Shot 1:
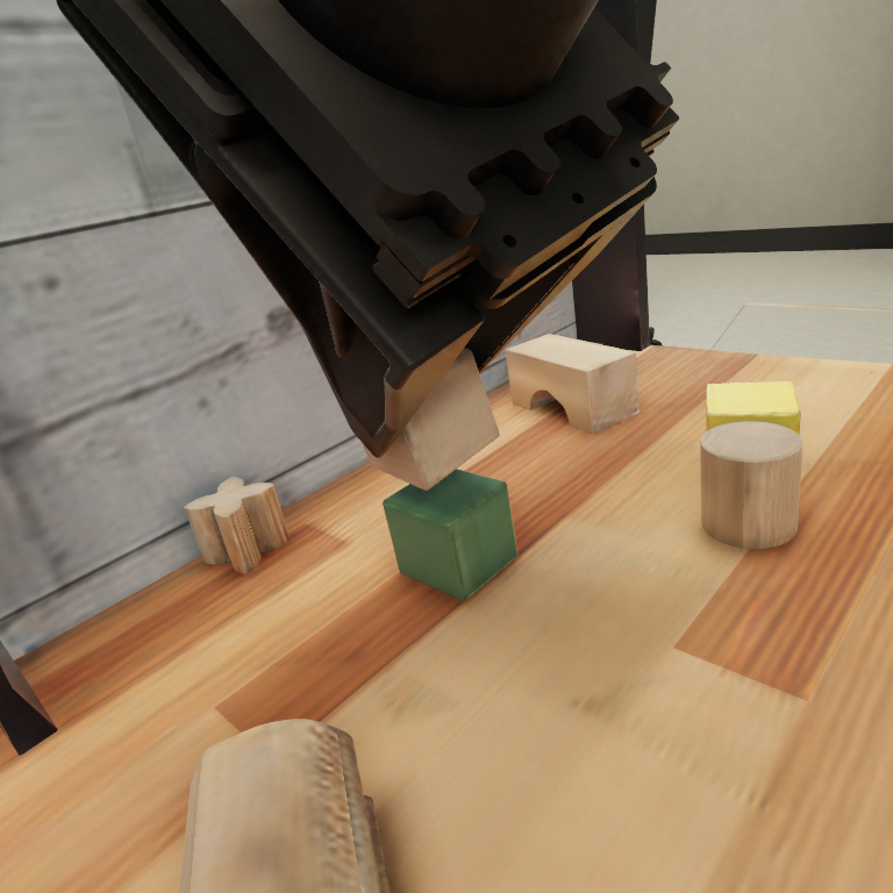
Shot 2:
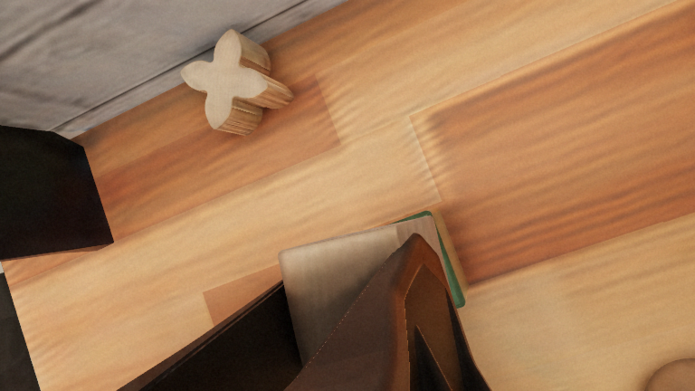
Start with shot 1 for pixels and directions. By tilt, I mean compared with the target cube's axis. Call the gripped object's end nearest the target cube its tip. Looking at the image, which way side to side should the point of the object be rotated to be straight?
Left
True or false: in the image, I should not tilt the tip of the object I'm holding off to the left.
False
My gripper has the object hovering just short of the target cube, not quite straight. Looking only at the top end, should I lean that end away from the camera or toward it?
Away from the camera.
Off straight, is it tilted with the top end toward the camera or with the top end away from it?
Top toward
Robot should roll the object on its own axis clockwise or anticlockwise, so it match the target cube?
anticlockwise
